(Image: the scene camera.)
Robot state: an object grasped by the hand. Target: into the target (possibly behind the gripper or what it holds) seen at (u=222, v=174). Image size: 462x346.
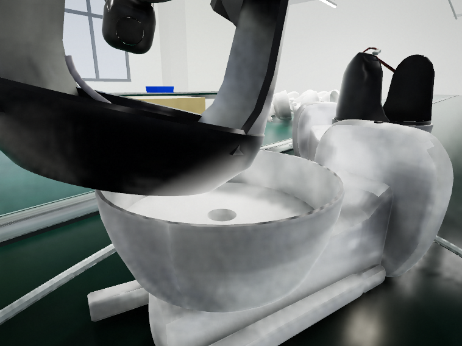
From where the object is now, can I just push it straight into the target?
Not yet. Tilt the object's upper end 13° left and 3° toward the camera, pivoting on its leading end. Move the object 3.35 cm right and 0.66 cm away from the camera. Then push it straight in.
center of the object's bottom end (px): (127, 163)
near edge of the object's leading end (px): (106, 193)
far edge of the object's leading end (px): (137, 148)
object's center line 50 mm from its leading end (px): (152, 5)
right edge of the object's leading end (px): (222, 180)
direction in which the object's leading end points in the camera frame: [-0.22, 0.95, 0.20]
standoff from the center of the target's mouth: 0.78 cm
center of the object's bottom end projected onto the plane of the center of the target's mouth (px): (129, 185)
